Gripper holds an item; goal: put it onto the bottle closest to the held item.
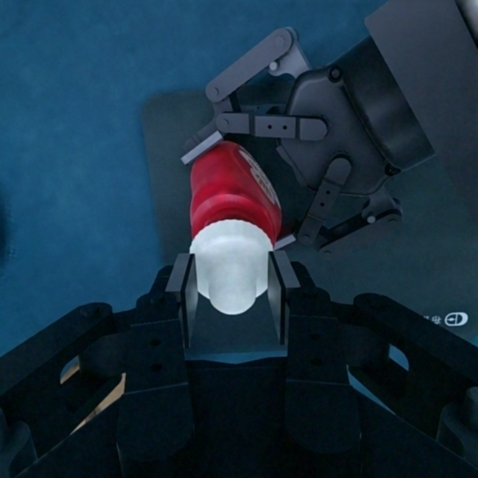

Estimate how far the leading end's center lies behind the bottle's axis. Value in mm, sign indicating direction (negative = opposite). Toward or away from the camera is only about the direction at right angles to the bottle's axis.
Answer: 2.4
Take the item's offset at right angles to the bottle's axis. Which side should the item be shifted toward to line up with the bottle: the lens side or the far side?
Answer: the lens side
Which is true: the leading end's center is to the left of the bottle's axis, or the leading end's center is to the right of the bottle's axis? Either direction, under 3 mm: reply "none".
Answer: none
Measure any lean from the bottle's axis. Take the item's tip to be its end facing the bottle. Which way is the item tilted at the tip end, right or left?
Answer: Left
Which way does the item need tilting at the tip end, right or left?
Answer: Right
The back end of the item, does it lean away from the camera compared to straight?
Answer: Yes
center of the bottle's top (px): (231, 243)
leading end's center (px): (231, 255)
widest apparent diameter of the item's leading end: 83 px
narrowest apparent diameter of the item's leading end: 67 px
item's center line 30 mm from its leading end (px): (232, 299)
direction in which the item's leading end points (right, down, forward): [-0.03, -0.55, 0.83]
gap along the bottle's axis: 8.3 mm
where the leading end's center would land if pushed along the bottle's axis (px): (232, 248)
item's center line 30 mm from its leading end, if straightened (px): (228, 283)
